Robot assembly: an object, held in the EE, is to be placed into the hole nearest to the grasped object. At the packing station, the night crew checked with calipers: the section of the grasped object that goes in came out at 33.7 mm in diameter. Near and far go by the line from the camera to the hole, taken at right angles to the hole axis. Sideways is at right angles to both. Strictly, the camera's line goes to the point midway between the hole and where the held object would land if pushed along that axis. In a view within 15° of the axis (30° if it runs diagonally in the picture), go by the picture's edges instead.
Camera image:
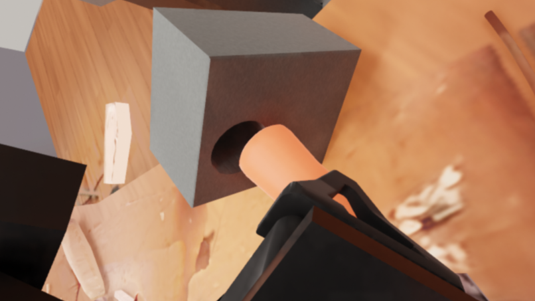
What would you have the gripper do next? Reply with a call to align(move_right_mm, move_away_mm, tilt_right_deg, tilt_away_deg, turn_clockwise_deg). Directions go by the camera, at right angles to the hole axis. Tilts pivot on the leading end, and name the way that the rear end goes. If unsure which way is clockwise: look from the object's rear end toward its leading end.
align(-8.9, -5.3, 0, -12, 0)
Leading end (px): (261, 145)
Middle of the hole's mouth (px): (240, 148)
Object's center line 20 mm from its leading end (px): (285, 169)
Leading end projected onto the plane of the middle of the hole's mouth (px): (257, 141)
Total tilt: 12°
